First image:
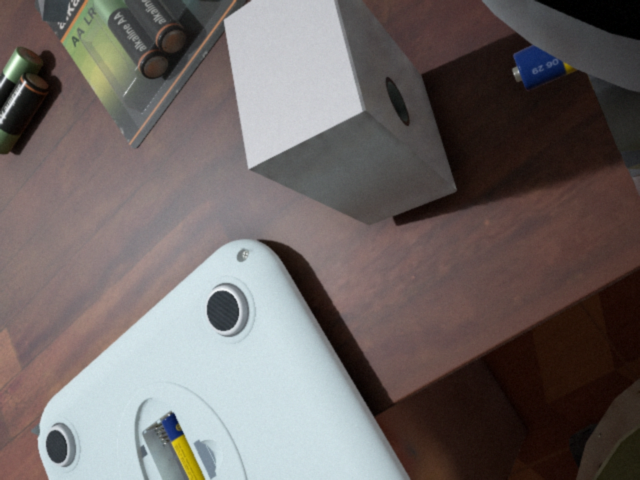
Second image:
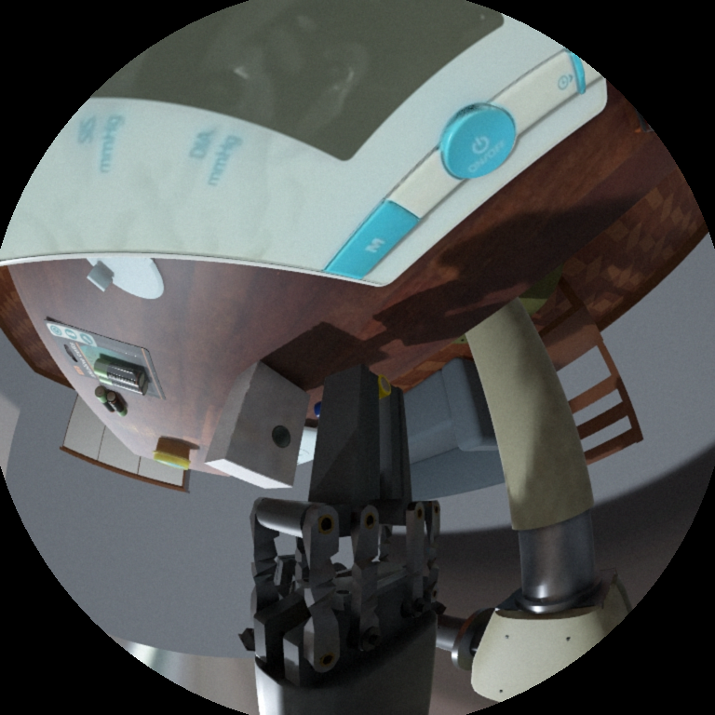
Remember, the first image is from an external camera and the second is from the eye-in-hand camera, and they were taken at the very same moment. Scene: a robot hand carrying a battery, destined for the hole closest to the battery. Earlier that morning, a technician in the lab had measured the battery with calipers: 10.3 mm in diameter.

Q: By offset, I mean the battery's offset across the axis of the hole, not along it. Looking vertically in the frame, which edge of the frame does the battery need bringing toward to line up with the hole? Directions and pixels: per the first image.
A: The top edge

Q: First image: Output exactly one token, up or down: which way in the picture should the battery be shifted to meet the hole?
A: up

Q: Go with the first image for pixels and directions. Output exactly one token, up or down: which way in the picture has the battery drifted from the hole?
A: down

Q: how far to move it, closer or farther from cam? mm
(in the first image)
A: closer, 8 mm

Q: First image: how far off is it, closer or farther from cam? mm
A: farther, 8 mm

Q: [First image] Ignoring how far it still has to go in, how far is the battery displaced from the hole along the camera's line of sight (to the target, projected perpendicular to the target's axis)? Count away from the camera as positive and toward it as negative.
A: +8 mm
